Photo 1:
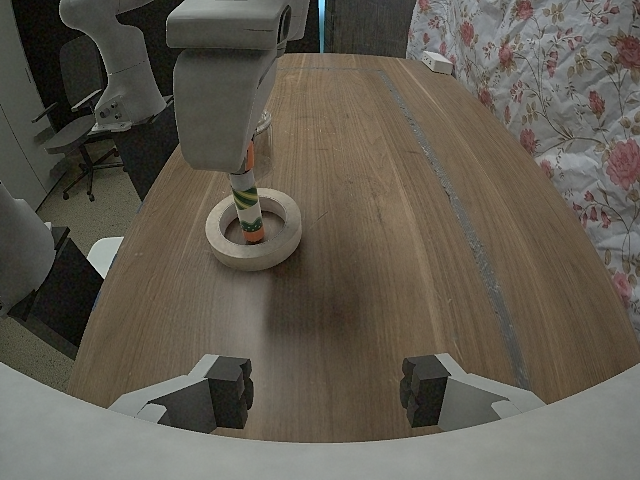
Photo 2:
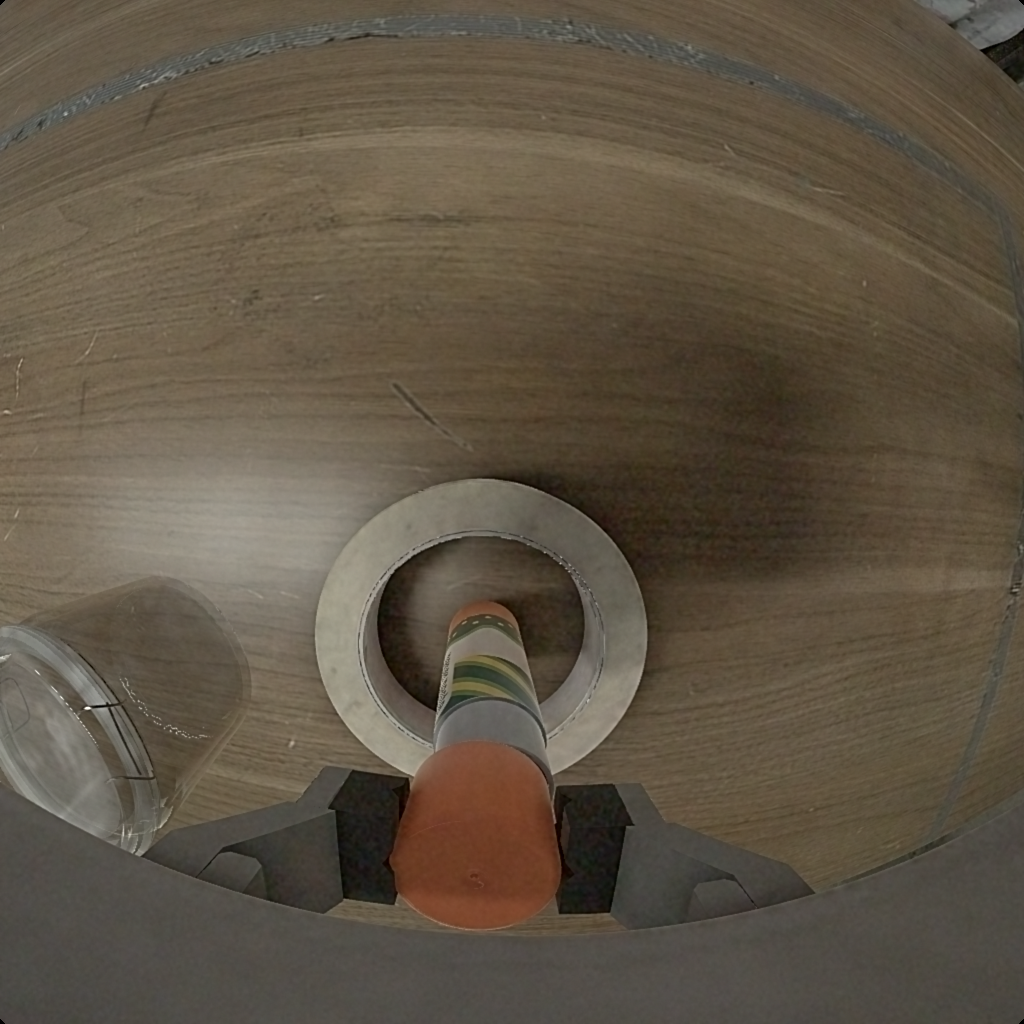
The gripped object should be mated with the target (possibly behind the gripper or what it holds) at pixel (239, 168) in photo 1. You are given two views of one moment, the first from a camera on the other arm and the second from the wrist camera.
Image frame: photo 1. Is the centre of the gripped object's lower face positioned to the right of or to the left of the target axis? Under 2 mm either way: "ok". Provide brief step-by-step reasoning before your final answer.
Leading end at [240, 164], target at [239, 168]
Gap along the axis ≈ 2.5 mm
Pushed straight on, it lands at [241, 166]
Its miss has a component of 1.4 px right
Scale that way ≈ 1.0 px/mm
Offset = 1.4 / 1.0 = 1.4 mm
=> ok

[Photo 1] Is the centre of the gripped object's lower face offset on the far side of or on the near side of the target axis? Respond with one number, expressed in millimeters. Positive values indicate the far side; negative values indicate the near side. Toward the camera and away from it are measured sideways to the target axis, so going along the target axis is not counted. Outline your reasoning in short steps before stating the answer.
Photo 1: leading end at [240, 164], target at [239, 168]
Photo 2: leading end at [479, 798], target at [493, 793]
Let g be the gap along the axis, d the offset away from photo 1's camera, and s the offset to the right in photo 1
s ≈ 1.4 mm
In photo 1 it looks 3.4 mm out along the axis: 0.83 g + 0.56 d = 3.4
In photo 2 it looks -2.6 mm across the axis (right is positive): -0.98 d - 0.21 s = -2.6
Solving: g = 2.5 mm, d = 2.4 mm
=> +2.4

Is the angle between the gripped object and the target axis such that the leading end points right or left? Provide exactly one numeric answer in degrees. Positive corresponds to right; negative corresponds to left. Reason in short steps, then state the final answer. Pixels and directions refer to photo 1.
Leading end at [240, 164]
10 mm back along its center line: [240, 156]
If it were straight, that would be at [239, 156]
The difference has a component of 1.1 px right
At about 1.02 px/mm, that's 1.1 / 1.02 = 1.1 mm
Its back end leans asin(1.1 / 10) = 6° that way, so its leading end points left
=> -6
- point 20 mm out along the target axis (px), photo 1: [236, 151]
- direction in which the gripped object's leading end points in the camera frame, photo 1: [-0.10, 0.69, 0.72]
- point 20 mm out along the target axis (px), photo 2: [497, 863]
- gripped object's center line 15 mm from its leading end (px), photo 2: [476, 844]
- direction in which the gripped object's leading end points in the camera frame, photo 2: [-0.02, 0.00, 1.00]
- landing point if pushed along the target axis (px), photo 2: [479, 791]
